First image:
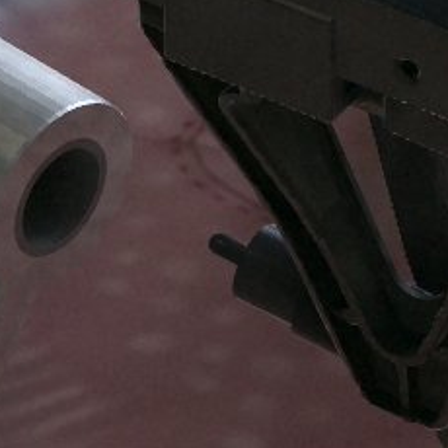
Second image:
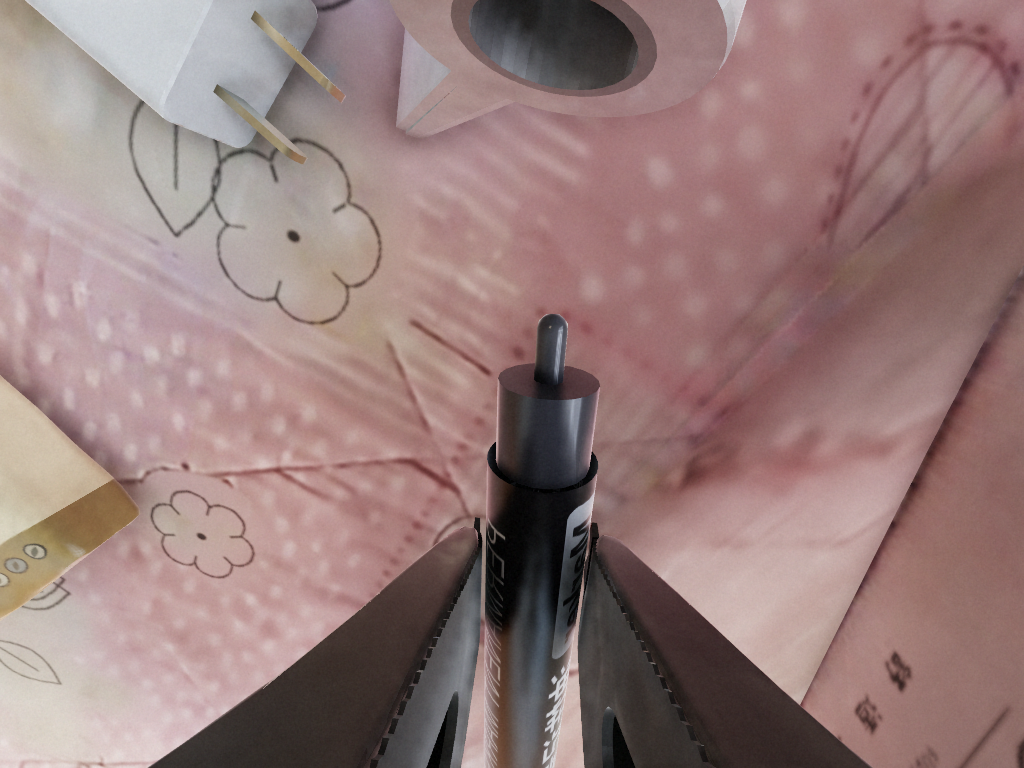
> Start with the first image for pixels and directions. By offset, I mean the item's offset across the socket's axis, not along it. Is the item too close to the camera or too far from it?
Too far
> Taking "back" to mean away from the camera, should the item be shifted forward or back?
forward
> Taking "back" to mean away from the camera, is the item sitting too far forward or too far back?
too far back
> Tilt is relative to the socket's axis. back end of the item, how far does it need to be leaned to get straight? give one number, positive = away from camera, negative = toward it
-9°
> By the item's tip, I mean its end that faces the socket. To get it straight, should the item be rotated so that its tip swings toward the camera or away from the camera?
Away from the camera
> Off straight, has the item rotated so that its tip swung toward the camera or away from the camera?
Toward the camera
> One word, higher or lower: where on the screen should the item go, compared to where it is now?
lower
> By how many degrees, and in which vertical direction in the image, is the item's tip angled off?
4° down
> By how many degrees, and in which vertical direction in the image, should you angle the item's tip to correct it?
4° up
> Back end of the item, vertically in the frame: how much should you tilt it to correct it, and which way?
4°, down
